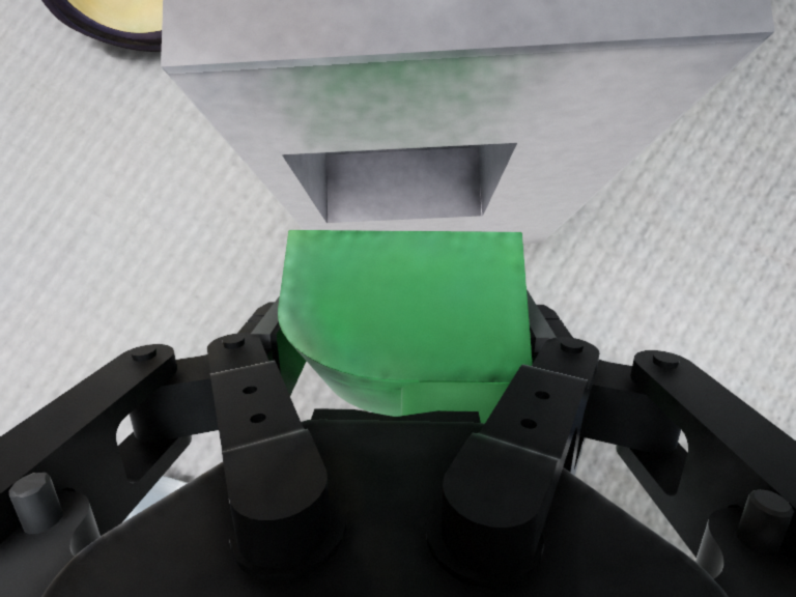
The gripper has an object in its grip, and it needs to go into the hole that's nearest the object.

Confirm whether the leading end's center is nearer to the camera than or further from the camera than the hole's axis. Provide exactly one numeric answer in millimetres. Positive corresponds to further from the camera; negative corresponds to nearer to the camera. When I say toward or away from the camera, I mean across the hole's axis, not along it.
1.0
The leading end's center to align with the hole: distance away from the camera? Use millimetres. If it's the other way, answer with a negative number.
-1.0
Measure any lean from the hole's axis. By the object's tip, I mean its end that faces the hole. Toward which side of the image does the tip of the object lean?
Right
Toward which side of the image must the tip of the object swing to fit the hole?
Left
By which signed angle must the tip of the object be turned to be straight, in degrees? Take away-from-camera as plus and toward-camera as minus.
-14°
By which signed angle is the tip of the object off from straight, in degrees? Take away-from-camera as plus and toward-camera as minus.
+14°
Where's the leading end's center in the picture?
(406, 279)
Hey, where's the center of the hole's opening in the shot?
(402, 191)
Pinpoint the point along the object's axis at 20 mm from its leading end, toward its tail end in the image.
(404, 337)
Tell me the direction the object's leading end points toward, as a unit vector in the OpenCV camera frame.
[0.03, -0.93, 0.37]
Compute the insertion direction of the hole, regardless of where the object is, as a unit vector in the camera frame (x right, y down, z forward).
[-0.04, -0.99, 0.13]
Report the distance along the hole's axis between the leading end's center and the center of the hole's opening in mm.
29.7 mm
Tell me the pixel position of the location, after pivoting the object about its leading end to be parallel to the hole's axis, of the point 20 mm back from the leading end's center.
(408, 339)
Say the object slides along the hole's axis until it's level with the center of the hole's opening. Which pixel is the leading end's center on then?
(402, 192)
